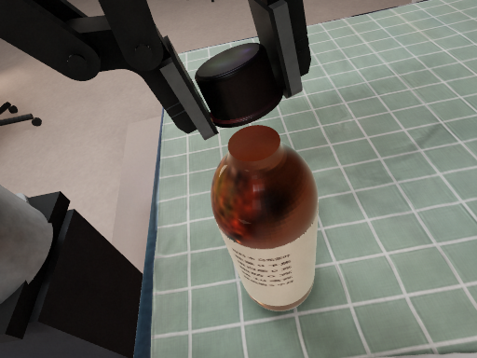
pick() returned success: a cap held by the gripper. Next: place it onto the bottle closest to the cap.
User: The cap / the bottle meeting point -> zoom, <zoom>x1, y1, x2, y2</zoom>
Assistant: <zoom>160, 50, 340, 230</zoom>
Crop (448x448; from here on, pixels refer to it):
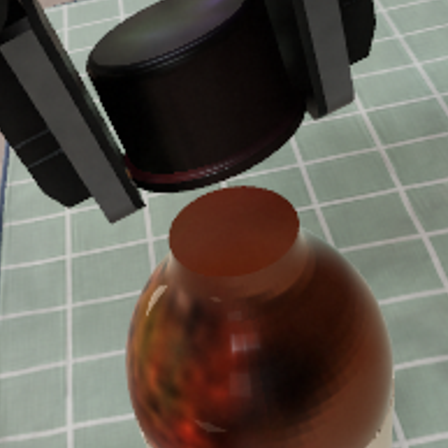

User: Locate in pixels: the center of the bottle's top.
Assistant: x=232, y=228

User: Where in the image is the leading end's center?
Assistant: x=213, y=136

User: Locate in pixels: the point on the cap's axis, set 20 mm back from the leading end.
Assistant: x=170, y=28

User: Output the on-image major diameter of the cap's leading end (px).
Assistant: 193 px

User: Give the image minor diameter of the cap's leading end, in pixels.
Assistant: 83 px

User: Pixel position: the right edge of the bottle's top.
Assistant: x=299, y=216

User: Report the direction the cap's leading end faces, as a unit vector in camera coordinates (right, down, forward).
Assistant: [0.36, 0.71, 0.61]

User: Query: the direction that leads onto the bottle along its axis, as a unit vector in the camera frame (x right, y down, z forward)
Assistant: [0.17, 0.64, 0.75]

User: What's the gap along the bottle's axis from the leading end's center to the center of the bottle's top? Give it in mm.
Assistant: 22.1 mm

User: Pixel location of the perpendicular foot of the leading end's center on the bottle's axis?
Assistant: x=216, y=136

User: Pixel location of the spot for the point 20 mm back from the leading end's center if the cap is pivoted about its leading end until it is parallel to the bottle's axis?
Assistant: x=194, y=29

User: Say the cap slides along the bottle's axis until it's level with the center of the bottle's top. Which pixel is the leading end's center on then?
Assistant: x=230, y=229

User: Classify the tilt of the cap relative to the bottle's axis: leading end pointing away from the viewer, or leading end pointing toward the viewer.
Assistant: Toward

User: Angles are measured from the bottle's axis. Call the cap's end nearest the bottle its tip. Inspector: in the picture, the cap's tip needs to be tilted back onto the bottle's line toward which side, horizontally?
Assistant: Left

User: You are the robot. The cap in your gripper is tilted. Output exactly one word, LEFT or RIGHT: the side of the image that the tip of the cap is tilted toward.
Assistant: RIGHT
